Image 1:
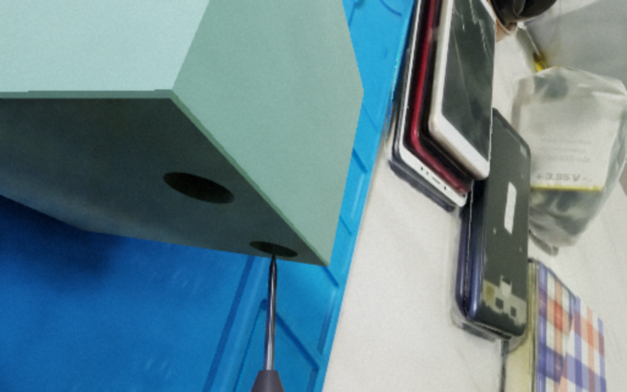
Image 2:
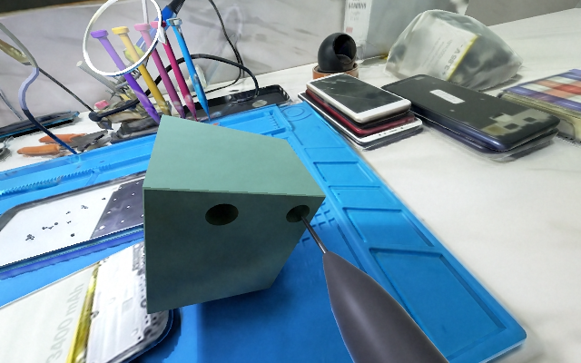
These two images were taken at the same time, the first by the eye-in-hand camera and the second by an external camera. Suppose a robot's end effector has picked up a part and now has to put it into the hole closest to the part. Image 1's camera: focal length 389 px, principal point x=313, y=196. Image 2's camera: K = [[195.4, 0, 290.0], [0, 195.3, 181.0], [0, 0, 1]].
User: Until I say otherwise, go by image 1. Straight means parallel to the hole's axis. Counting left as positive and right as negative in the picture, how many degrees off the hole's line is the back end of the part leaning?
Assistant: -10.5°

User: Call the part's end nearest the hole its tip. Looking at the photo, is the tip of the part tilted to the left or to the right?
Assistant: To the left.

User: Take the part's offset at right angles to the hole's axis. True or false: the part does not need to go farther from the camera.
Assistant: True

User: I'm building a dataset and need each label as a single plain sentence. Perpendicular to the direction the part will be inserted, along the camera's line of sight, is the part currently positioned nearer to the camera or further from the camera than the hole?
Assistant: It is positioned further from the camera.

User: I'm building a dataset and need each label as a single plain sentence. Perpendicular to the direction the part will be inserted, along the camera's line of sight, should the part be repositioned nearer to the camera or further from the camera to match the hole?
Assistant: It should be repositioned nearer to the camera.

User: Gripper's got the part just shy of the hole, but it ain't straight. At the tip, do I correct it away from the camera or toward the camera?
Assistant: Toward

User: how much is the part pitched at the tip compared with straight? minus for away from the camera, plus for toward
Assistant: -15.8°

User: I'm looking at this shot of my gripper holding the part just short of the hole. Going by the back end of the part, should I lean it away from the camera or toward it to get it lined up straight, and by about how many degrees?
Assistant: Away from the camera, 15.8°
